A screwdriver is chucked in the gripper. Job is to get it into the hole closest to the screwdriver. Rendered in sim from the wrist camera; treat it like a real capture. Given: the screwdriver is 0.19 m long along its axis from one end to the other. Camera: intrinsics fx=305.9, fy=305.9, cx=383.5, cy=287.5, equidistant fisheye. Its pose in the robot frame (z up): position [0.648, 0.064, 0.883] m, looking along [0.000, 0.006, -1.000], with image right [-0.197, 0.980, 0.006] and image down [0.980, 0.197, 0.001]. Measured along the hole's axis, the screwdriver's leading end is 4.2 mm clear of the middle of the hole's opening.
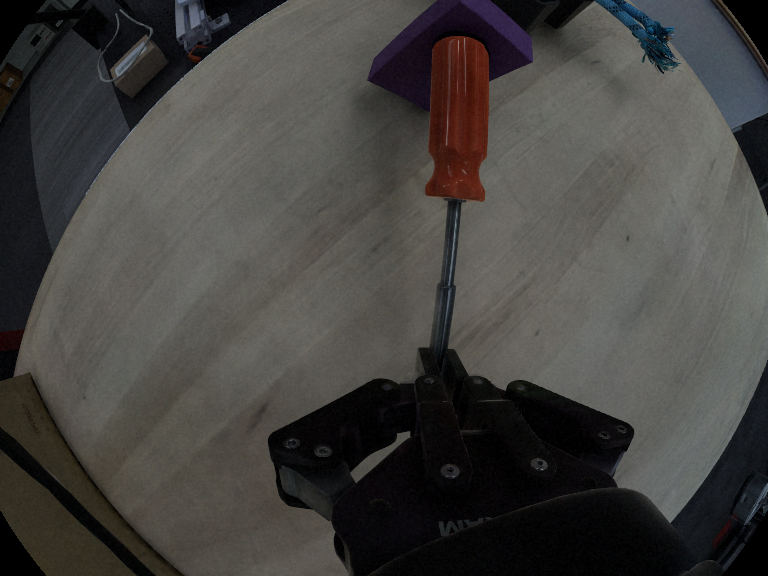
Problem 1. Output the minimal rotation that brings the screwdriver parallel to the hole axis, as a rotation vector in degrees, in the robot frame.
[0, -15, -8]

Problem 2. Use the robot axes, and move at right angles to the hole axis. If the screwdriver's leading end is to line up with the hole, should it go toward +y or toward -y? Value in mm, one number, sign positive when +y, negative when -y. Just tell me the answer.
1

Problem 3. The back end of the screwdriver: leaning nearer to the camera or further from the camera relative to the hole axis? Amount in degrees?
Further, 16.1°

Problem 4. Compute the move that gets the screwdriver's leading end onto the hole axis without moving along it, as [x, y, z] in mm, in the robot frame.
[0.0, 1.5, -7.7]

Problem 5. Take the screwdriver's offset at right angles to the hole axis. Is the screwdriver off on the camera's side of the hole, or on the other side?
the camera's side

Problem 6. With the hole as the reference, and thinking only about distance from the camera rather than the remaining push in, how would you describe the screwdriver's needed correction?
Further from the camera

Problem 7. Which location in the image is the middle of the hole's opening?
(460, 50)

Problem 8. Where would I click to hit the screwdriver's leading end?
(460, 46)

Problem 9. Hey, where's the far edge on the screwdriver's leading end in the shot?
(458, 56)

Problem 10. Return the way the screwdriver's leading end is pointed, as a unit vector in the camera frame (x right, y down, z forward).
[0.06, -0.96, -0.26]

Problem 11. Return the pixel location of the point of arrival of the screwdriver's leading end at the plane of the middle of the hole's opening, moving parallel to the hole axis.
(461, 41)

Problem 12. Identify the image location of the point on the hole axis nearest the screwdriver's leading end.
(460, 55)

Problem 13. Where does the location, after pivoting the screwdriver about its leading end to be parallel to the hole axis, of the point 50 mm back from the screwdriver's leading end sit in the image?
(450, 117)

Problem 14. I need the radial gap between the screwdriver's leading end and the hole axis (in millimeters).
8 mm
